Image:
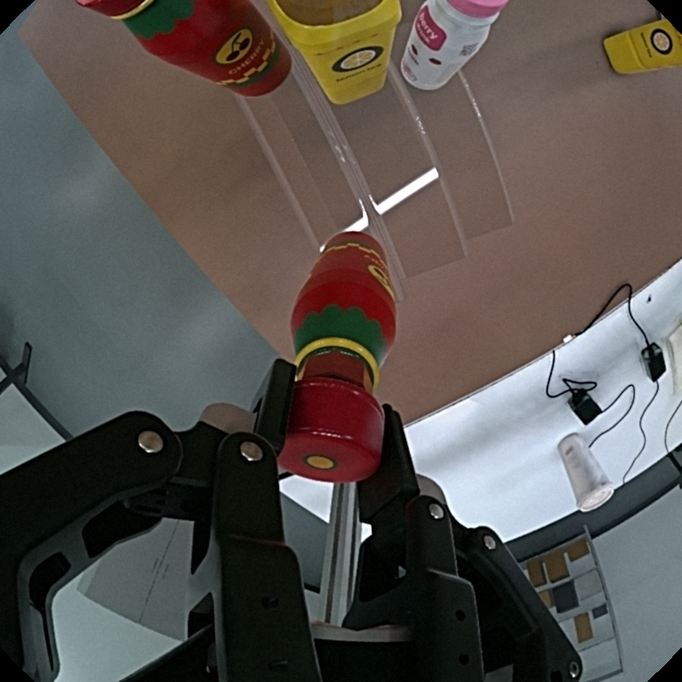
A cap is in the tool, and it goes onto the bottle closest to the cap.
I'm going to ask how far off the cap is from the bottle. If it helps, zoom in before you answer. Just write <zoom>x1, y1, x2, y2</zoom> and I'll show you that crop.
<zoom>240, 340, 420, 520</zoom>
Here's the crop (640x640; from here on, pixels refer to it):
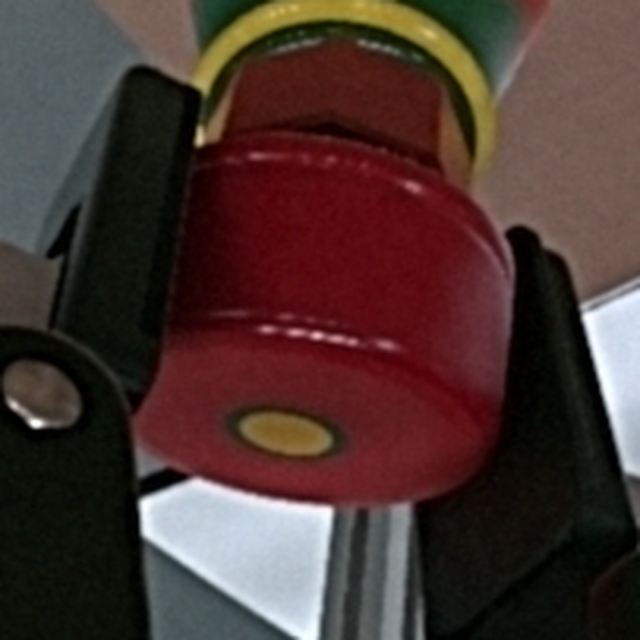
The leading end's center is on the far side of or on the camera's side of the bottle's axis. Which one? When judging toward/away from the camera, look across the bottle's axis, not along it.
Camera's side
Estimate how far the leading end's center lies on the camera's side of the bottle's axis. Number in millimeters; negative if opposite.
7
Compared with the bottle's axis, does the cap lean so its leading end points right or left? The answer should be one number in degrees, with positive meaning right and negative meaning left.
2
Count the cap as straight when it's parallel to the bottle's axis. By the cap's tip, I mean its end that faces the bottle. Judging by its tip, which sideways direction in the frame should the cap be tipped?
Left
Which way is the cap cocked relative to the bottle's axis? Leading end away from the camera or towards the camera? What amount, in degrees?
12 degrees towards
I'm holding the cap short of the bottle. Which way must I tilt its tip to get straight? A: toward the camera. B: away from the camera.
B
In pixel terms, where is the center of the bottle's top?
[324, 226]
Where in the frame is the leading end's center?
[320, 253]
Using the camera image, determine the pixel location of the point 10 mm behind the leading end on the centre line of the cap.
[302, 345]
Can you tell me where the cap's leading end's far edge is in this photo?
[306, 345]
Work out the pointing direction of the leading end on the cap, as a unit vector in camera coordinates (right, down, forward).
[0.13, -0.67, 0.73]
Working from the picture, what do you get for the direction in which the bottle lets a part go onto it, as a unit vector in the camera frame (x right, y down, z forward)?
[0.08, -0.51, 0.86]
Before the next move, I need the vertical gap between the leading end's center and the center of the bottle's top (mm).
11
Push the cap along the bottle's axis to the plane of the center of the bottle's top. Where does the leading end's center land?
[331, 177]
